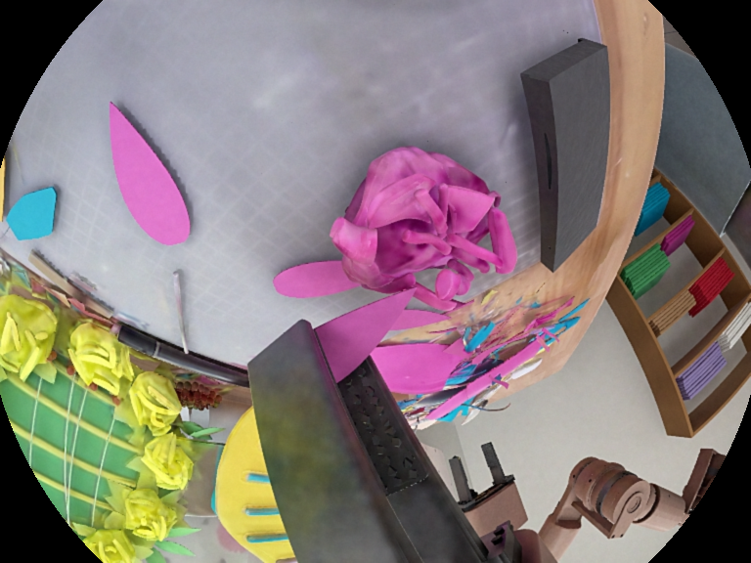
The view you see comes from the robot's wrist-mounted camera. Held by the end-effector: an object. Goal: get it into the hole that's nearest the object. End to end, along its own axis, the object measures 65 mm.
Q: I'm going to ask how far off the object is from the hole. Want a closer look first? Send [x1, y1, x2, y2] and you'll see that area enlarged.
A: [260, 0, 660, 400]
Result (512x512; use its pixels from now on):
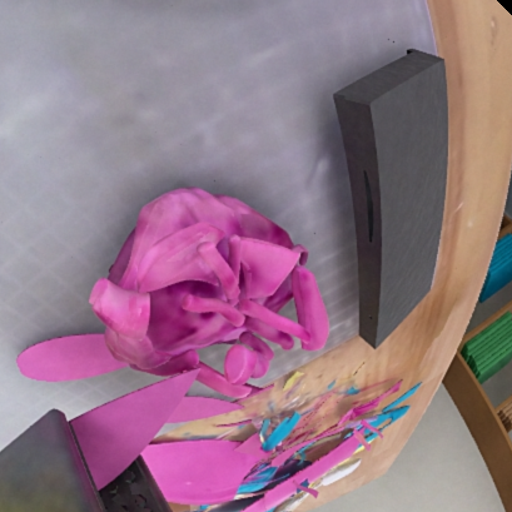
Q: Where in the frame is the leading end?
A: [201, 367]
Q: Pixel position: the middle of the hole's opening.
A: [370, 210]
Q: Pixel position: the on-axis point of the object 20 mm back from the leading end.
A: [136, 418]
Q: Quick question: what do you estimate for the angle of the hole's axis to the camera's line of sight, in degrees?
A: 52
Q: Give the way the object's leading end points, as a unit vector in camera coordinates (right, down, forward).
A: [0.77, -0.63, -0.14]
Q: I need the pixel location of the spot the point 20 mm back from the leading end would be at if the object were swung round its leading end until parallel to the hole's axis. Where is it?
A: [136, 419]
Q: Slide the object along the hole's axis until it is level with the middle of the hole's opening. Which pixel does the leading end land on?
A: [379, 213]
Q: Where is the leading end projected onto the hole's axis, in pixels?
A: [195, 359]
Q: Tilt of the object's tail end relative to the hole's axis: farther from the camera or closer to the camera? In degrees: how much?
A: 1 degree farther
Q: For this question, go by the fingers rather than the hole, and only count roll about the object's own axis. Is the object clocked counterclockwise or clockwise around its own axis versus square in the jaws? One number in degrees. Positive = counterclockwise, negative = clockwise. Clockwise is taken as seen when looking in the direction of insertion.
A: +14
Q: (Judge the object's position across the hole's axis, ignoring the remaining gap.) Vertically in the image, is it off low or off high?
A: Low
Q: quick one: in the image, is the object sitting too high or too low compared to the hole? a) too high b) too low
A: b
